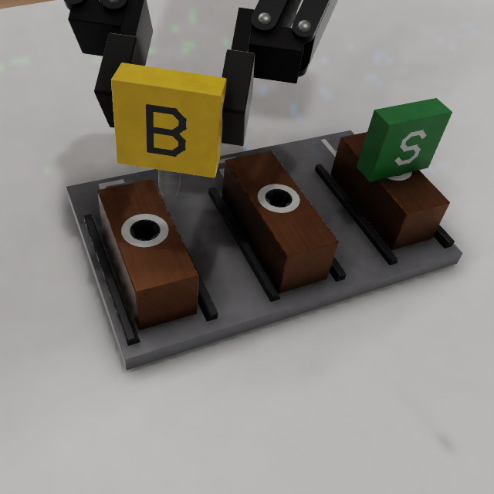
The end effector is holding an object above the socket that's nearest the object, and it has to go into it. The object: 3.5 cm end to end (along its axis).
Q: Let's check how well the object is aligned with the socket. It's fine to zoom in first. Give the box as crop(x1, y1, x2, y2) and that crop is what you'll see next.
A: crop(60, 40, 270, 250)
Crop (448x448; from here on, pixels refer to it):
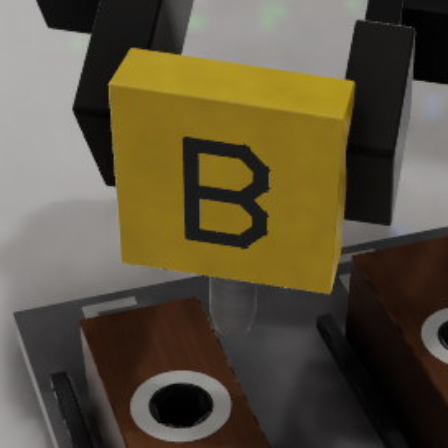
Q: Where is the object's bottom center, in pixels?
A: (232, 327)
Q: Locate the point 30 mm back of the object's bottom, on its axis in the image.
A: (234, 122)
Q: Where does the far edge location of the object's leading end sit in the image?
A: (231, 315)
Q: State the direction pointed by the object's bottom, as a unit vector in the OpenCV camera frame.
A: [-0.10, 0.71, 0.69]
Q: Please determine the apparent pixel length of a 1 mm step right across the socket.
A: 7.2
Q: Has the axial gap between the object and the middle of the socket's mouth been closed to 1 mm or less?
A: no
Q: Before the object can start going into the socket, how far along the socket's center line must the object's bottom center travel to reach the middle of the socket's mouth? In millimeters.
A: 15.3 mm
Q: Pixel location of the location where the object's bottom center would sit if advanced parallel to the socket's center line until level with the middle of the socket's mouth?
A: (233, 408)
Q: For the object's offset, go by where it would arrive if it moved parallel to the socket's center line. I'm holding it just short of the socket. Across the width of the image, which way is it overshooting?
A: To the right.
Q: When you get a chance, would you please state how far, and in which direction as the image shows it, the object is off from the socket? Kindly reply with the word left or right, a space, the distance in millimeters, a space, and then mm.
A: right 7.2 mm
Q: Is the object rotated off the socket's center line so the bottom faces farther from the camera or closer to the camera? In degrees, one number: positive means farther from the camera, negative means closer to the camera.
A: -3
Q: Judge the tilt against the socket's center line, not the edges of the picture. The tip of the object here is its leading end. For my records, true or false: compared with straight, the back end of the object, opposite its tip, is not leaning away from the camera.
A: False
